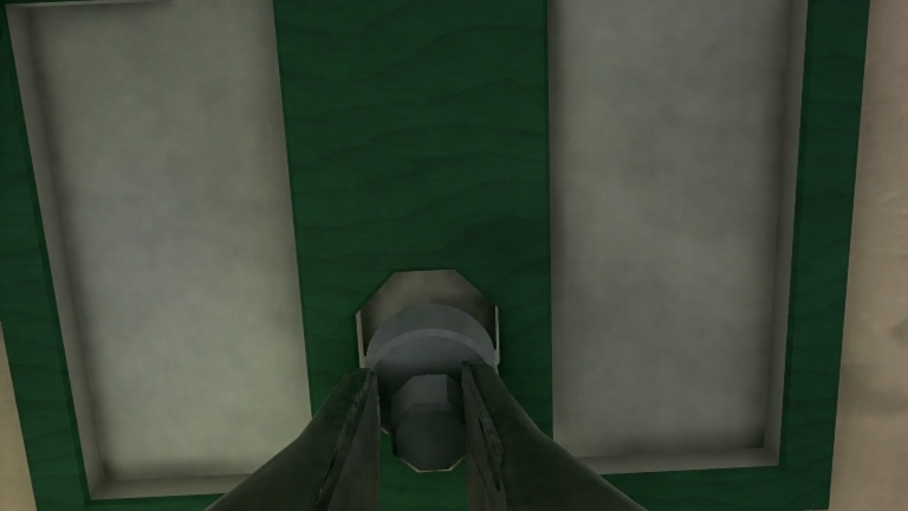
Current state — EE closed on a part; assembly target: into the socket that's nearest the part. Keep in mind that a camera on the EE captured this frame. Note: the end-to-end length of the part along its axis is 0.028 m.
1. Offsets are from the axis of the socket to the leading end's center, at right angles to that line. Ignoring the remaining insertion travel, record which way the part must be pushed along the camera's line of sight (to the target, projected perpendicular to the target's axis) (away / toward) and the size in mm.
Toward, 3.1 mm
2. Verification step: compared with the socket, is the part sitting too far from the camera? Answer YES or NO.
YES
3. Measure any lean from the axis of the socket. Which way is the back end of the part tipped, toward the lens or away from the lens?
Away from the lens
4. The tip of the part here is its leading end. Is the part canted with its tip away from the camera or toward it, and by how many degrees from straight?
Tip toward the camera, 8°
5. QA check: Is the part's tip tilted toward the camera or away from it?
The tip is tilted 8° toward the camera.
